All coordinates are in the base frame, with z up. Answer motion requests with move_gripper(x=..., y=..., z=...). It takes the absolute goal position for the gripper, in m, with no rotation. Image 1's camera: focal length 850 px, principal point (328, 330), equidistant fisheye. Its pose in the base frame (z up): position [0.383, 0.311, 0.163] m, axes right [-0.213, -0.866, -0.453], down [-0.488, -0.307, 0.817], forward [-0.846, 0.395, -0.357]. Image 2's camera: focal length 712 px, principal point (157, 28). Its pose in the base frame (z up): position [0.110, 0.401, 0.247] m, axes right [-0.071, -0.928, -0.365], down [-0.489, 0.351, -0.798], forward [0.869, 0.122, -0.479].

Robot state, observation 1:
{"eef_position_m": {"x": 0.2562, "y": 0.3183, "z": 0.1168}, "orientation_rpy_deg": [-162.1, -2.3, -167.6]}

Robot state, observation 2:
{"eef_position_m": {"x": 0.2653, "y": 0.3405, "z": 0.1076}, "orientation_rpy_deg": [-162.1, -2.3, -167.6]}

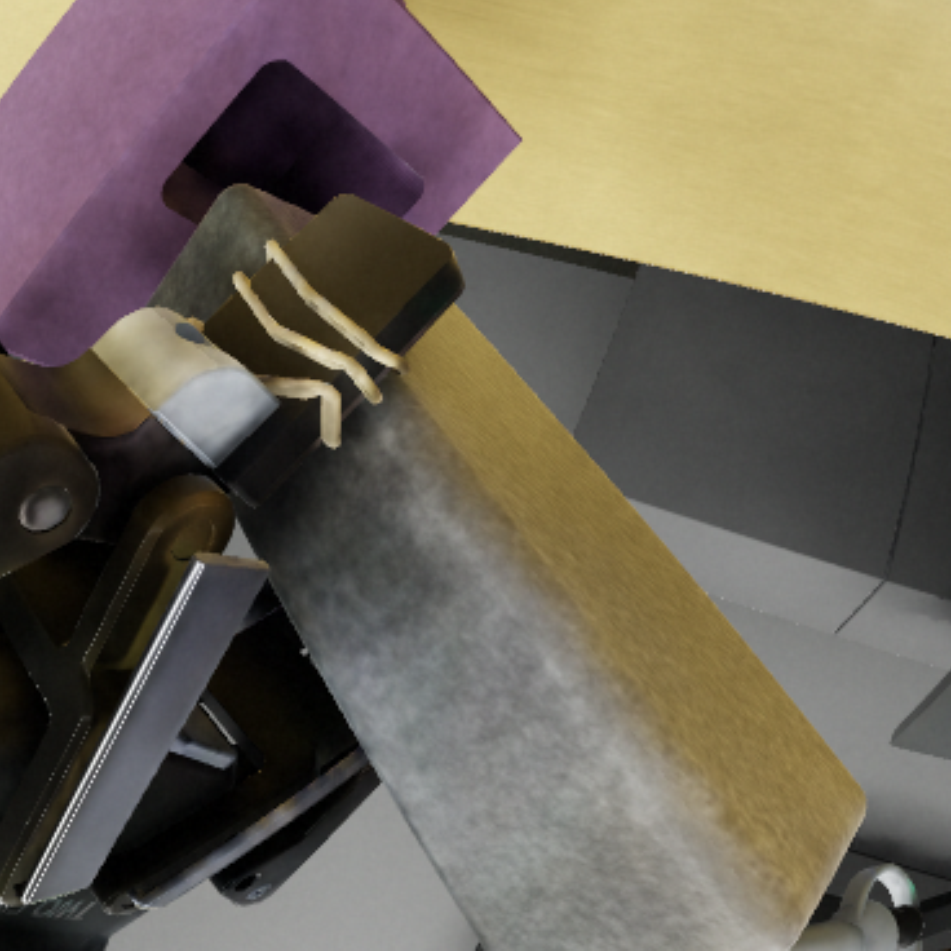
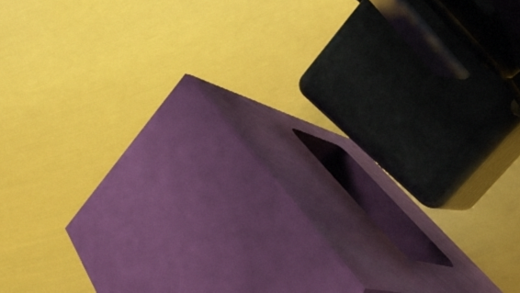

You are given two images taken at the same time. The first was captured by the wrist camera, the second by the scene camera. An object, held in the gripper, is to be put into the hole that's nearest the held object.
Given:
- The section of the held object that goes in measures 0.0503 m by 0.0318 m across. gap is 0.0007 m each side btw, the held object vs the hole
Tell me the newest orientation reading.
[-162.1, -2.3, -167.6]
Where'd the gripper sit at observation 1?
{"x": 0.2562, "y": 0.3183, "z": 0.1168}
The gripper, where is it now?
{"x": 0.2653, "y": 0.3405, "z": 0.1076}
